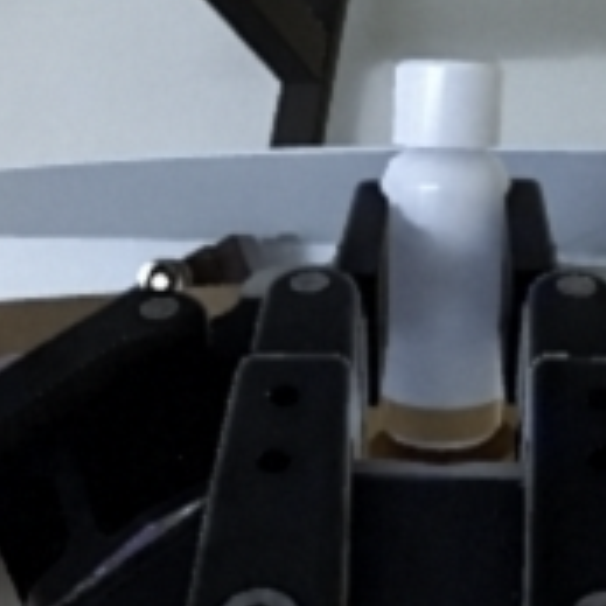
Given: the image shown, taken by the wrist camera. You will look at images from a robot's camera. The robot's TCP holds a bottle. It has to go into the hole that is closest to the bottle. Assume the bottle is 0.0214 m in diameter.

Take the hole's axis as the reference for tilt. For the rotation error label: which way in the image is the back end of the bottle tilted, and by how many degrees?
Right, 7°

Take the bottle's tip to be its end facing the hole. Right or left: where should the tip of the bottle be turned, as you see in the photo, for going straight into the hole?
right

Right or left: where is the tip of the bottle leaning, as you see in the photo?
left

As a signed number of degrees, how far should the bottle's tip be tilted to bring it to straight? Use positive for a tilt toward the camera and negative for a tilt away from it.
-4°

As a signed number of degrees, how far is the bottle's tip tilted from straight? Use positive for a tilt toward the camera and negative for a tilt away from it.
+4°

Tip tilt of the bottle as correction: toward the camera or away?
As correction, the tip should be tilted 4° away from the camera.
